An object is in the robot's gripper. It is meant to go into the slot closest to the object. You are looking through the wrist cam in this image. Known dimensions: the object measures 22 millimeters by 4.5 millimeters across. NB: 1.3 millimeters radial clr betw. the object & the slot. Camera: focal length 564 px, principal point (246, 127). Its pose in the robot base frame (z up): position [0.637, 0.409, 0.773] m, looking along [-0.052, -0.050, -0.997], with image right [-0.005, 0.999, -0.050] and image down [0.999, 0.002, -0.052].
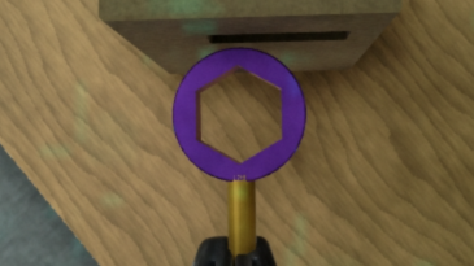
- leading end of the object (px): (239, 49)
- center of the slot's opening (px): (277, 37)
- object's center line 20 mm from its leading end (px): (240, 169)
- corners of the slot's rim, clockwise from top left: (205, 35), (351, 31), (346, 39), (210, 43)
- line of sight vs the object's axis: 81 degrees
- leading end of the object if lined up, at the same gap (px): (278, 54)
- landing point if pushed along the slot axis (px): (238, 32)

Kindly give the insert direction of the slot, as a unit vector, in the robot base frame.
[-1.00, -0.02, 0.00]

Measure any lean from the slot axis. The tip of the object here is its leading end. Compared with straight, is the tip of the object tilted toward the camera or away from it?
The tip is tilted 2° toward the camera.

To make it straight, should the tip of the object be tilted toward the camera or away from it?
The tip should be tilted 2° away from the camera.

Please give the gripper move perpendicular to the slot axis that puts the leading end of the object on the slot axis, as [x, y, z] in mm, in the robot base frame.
[-0.1, 6.6, -5.3]

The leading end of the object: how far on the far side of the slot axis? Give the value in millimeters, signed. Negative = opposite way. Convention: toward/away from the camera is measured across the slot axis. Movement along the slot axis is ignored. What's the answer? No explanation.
-5.2

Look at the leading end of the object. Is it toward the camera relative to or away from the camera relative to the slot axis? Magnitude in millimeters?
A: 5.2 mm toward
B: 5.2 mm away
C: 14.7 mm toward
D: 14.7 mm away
A

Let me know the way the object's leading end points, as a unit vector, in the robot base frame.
[-1.00, -0.02, 0.03]

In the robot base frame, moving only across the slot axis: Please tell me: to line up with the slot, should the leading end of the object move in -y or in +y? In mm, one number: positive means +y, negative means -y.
6.6

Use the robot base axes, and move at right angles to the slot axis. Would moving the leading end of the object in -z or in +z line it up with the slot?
-z
